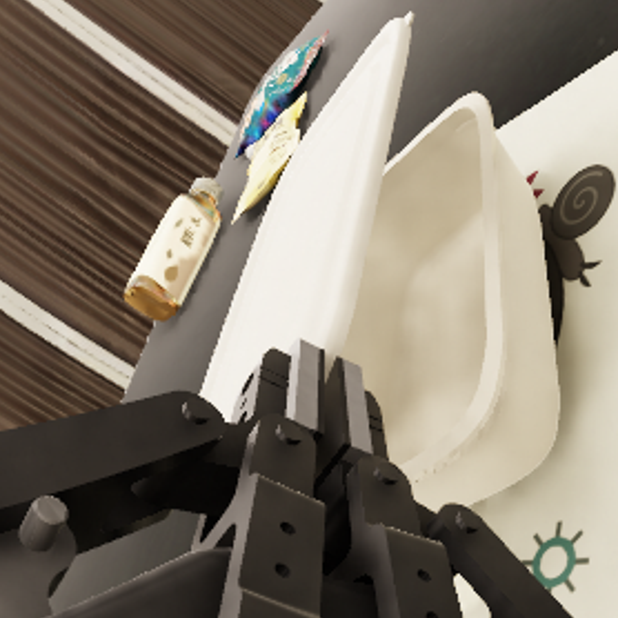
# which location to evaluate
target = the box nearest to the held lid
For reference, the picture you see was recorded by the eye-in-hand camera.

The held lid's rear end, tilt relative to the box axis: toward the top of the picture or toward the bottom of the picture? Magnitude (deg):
down, 7°

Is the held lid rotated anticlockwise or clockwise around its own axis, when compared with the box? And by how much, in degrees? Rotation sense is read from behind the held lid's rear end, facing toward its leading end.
clockwise, 8°

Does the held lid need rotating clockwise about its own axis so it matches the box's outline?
no

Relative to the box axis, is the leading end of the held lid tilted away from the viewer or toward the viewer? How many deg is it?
toward, 5°
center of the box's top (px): (380, 291)
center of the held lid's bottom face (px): (304, 249)
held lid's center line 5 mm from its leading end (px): (292, 243)
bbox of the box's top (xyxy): [259, 93, 502, 532]
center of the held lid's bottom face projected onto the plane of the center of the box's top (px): (377, 296)
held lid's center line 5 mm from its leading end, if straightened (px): (293, 241)
